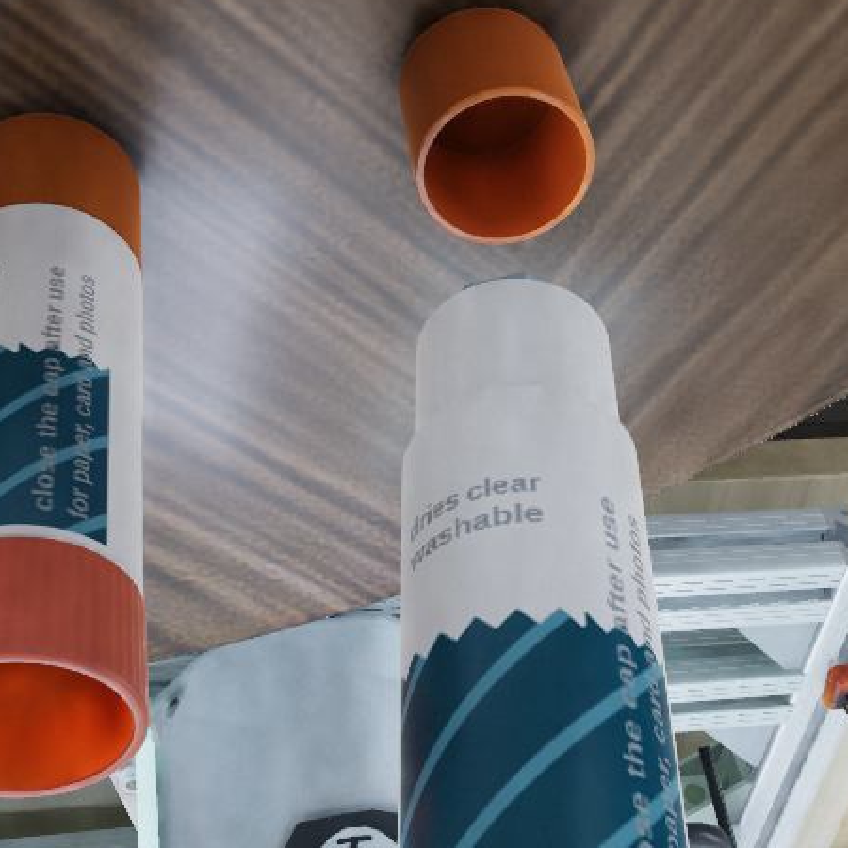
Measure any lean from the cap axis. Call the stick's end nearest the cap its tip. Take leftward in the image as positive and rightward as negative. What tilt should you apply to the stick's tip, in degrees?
8°
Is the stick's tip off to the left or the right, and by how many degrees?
The right, 8°
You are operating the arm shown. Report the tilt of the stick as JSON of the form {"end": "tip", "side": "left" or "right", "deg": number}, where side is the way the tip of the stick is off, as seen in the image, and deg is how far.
{"end": "tip", "side": "right", "deg": 8}
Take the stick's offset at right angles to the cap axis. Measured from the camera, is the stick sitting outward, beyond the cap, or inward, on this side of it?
Inward
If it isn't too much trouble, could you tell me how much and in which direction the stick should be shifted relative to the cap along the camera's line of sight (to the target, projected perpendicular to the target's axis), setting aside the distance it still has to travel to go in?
5.9 mm away from the camera
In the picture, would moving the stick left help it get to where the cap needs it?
No
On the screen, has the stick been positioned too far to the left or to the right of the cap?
It has been positioned too far to the left.
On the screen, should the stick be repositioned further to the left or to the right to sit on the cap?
It should be repositioned further to the right.
